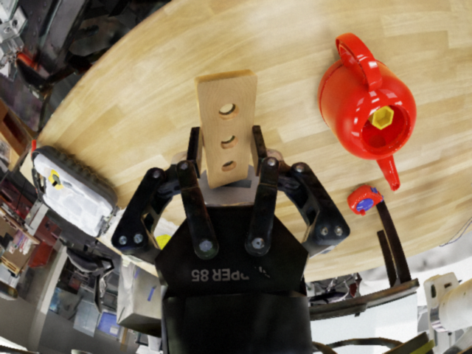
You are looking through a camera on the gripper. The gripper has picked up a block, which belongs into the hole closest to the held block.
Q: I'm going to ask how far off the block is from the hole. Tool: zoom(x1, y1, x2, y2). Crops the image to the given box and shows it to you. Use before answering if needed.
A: zoom(150, 40, 350, 240)
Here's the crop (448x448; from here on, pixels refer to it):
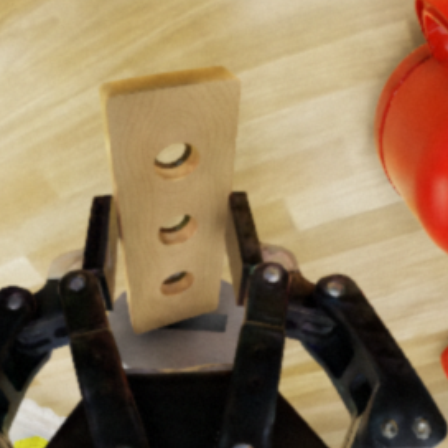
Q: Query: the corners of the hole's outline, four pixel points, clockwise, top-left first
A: (139,309), (227,314), (226,332), (135,326)
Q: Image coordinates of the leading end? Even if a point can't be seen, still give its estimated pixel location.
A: (175,315)
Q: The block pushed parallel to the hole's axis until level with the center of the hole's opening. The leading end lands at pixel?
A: (175,321)
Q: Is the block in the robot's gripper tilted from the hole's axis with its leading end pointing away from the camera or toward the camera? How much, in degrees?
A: Away, 8°
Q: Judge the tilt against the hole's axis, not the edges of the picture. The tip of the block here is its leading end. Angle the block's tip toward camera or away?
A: toward
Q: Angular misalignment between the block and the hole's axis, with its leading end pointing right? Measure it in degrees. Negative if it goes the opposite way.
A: 0
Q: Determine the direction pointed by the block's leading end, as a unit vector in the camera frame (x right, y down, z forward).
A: [-0.02, 0.60, 0.80]
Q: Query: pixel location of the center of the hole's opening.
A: (182,320)
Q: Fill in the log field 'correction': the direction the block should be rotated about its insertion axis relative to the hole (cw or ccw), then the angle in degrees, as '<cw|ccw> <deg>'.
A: cw 27
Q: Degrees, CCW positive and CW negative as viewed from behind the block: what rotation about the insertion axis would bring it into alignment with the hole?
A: -27°
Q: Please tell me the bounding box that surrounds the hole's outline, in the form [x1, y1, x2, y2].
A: [135, 309, 227, 332]
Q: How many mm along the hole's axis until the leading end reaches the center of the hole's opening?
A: 4 mm
